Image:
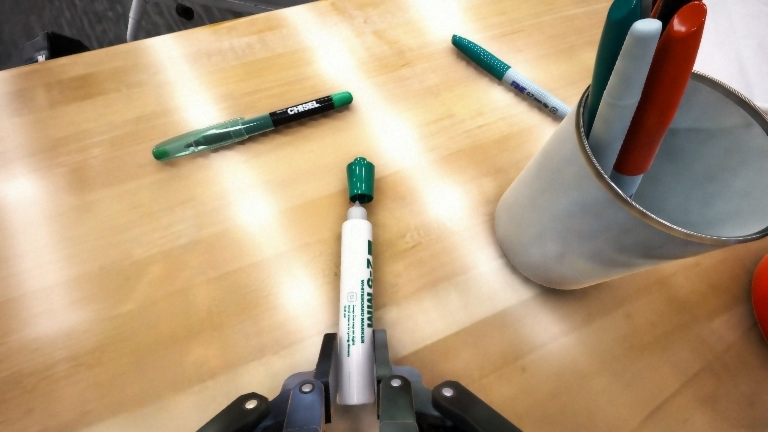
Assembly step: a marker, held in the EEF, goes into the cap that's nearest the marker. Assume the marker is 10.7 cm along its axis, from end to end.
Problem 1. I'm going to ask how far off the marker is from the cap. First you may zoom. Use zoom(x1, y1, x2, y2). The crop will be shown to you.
zoom(310, 190, 410, 290)
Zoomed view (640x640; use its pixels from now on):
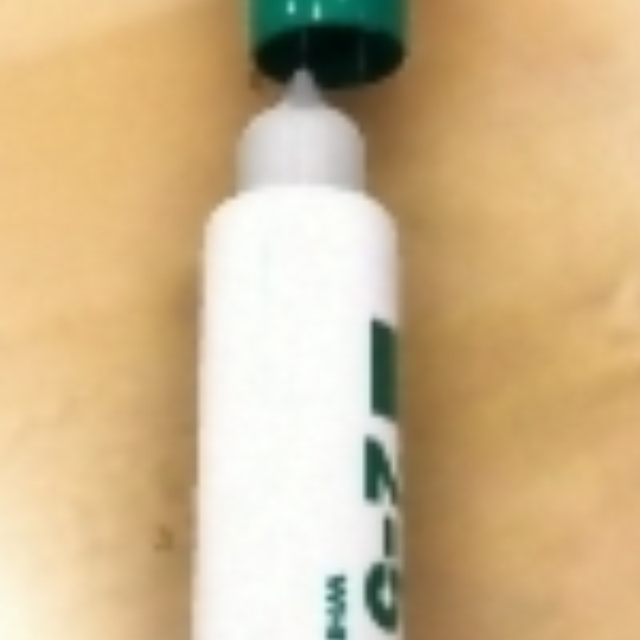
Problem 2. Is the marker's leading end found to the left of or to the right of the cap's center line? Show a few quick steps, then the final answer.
Leading end at (302, 70), cap at (329, 57)
Gap along the axis ≈ 0.6 mm
Pushed straight in, it lands at (302, 65)
Its miss has a component of 27.4 px to the left
Scale that way ≈ 10.58 px/mm
Offset = 27.4 / 10.58 = 2.6 mm
=> left
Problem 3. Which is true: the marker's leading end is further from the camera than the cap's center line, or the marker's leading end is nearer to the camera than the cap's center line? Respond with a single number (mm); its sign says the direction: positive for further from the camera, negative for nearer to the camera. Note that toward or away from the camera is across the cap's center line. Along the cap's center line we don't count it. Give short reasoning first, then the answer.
Leading end at (302, 70), cap at (329, 57)
Gap along the axis ≈ 0.6 mm
Pushed straight in, it lands at (302, 65)
Its miss has a component of 7.0 px further from the camera
Scale that way ≈ 4.6 px/mm
Offset = 7.0 / 4.6 = 1.5 mm
=> 1.5
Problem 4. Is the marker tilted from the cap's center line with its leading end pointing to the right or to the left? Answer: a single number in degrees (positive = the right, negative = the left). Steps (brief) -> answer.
Leading end at (302, 70)
50 mm back along its center line: (299, 596)
If it were straight, that would be at (313, 597)
The difference has a component of 14.1 px to the left
At about 11.74 px/mm, that's 14.1 / 11.74 = 1.2 mm
Its tail end leans asin(1.2 / 50) = 1° that way, so its leading end points to the right
=> 1
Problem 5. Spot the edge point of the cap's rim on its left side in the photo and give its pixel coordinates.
(256, 59)
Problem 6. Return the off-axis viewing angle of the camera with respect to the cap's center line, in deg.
64°
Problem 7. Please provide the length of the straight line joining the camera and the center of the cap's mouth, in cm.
19.6 cm
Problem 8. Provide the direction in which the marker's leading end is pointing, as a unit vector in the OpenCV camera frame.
[-0.03, -0.92, 0.40]
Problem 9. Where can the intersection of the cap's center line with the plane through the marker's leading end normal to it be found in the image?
(329, 62)
